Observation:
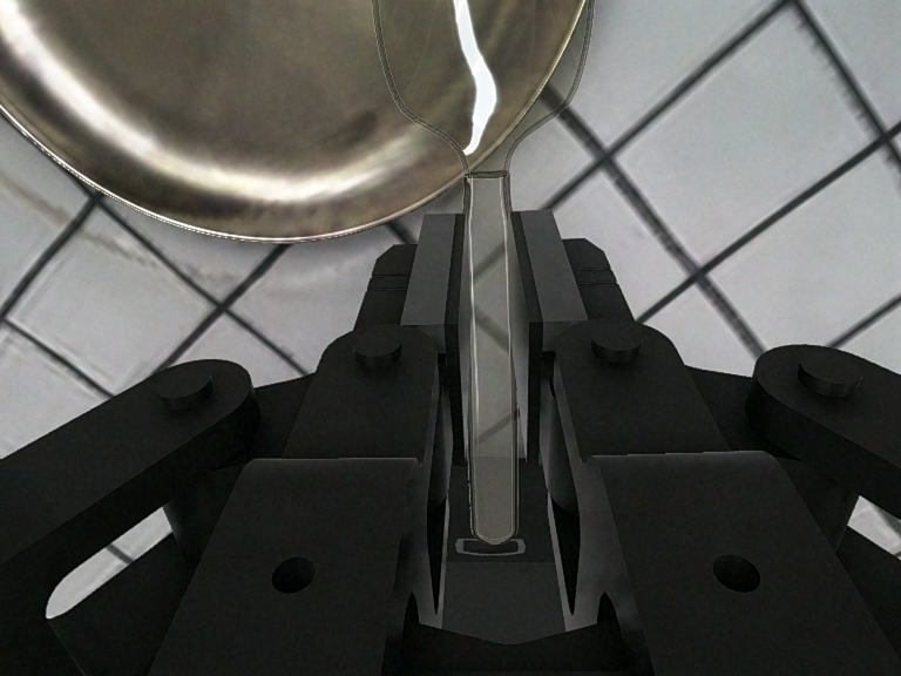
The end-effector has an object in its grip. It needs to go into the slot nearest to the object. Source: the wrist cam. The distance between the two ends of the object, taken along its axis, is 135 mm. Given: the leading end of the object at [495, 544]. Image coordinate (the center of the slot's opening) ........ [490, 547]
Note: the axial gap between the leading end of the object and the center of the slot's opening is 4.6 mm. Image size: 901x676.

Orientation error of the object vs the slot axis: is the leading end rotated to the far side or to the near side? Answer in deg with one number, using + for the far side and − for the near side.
+5
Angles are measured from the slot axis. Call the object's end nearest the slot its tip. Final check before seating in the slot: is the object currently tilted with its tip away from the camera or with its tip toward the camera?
It is tilted with its tip 5° away from the camera.
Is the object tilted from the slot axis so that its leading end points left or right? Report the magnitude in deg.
Right, 1°
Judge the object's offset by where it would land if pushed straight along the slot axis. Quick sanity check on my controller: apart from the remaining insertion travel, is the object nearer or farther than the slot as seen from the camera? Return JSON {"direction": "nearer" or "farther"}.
{"direction": "nearer"}
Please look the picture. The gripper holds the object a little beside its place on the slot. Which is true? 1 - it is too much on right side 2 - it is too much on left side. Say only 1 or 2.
1
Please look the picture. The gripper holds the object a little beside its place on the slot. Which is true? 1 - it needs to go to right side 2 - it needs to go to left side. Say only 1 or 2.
2
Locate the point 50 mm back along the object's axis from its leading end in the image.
[489, 359]
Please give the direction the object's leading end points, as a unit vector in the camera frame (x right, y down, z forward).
[0.06, 0.86, 0.50]
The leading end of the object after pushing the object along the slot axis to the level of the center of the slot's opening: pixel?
[495, 559]
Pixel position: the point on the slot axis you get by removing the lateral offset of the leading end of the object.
[490, 532]
